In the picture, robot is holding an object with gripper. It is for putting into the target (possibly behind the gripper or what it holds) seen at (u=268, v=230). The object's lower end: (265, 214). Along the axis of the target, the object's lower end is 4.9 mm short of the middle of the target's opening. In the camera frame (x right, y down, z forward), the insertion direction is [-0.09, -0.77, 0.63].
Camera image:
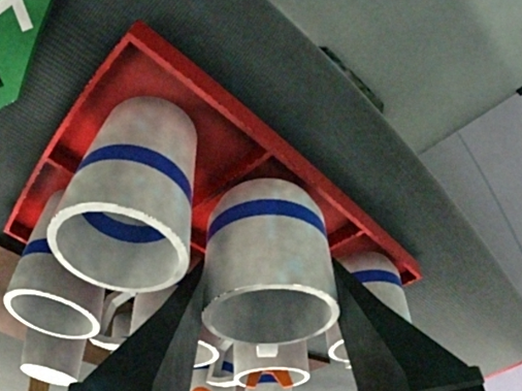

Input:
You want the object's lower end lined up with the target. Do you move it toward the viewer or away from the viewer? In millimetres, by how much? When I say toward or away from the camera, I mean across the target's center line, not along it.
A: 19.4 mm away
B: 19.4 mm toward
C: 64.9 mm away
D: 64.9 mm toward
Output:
A
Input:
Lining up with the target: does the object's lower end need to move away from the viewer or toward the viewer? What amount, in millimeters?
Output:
Away, 19.4 mm
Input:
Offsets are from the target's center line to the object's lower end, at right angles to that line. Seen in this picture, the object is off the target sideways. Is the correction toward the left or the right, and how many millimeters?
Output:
Toward the right, 1.2 mm
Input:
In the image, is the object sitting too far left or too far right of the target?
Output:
Left
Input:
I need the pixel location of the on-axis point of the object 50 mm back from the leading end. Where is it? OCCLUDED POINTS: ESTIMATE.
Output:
(270, 302)
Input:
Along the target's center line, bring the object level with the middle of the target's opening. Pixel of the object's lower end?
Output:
(265, 206)
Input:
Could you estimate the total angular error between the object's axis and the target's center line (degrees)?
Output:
1°
